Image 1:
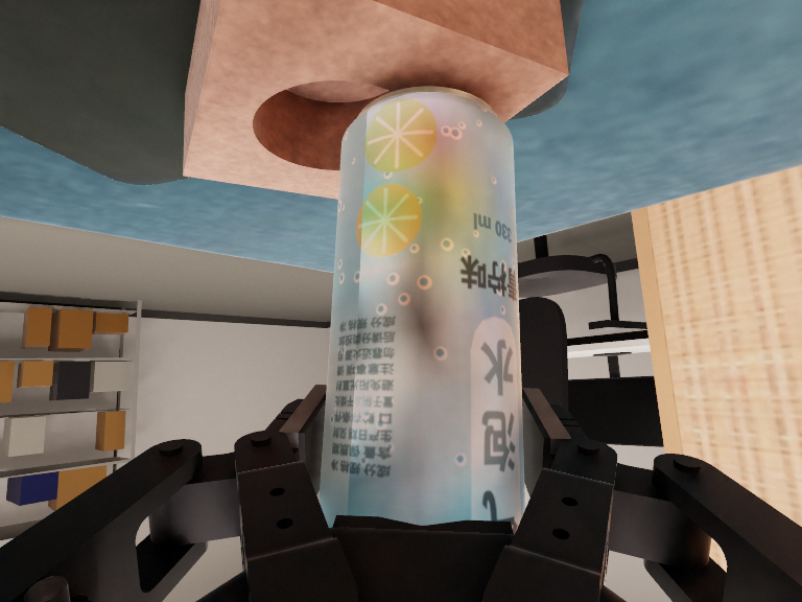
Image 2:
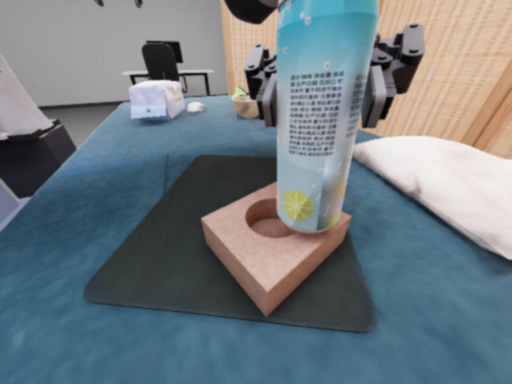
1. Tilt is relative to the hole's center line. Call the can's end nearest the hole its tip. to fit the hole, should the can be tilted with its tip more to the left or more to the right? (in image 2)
left
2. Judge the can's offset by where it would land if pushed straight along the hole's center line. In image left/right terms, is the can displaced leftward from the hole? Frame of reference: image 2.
No
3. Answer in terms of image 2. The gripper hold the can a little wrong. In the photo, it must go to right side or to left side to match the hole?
Left side
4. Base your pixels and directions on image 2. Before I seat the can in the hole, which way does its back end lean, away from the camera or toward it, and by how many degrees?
Away from the camera, by 4 degrees.
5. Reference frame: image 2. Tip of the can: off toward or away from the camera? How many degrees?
Toward, 4°
